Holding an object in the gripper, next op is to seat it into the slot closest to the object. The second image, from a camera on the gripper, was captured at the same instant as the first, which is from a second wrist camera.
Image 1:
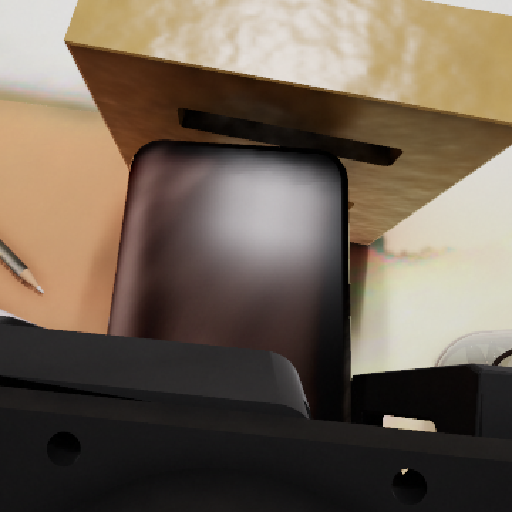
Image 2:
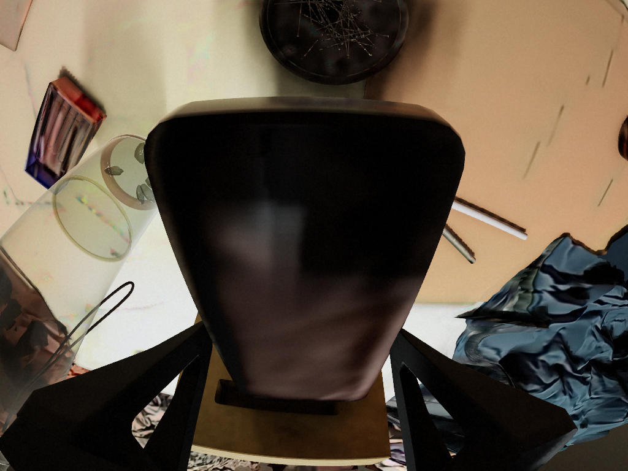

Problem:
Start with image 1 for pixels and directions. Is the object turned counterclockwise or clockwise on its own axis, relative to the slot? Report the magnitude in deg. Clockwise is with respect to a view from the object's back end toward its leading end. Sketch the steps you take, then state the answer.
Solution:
Across its leading end, its midline runs from (151, 144) to (328, 155)
Matched to the slot, that would run from (151, 143) to (328, 155)
So it's rolled about 1° counterclockwise
Answer: counterclockwise, 1°
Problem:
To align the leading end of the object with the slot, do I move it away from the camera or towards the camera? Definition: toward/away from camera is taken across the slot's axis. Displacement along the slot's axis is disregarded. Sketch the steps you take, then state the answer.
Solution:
Image 1: leading end at (239, 149), slot at (286, 137)
Image 2: leading end at (303, 393), slot at (277, 398)
Let g be the gap along the axis, d the offset away from image 1's camera, and s the offset to the right in image 1
s ≈ -15.9 mm
In image 1 it looks 7.1 mm out along the axis: 0.92 g + 0.39 d + 0.02 s = 7.1
In image 2 it looks 6.7 mm out along the axis: 0.32 g + 0.94 d - 0.1 s = 6.7
Solving: g = 6.7 mm, d = 3.1 mm
Answer: towards
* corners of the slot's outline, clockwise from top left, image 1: (176, 106), (405, 150), (389, 167), (180, 126)
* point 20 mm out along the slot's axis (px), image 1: (277, 189)
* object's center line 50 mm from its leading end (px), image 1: (231, 287)
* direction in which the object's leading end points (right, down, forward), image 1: [0.07, -0.94, 0.35]
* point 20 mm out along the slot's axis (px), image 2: (279, 388)
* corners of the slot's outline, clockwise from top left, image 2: (218, 378), (338, 390), (339, 415), (213, 402)
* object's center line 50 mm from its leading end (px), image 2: (303, 360)
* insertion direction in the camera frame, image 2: [-0.16, 0.76, 0.62]
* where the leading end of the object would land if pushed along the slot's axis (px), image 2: (302, 396)
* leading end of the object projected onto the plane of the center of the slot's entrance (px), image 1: (243, 133)
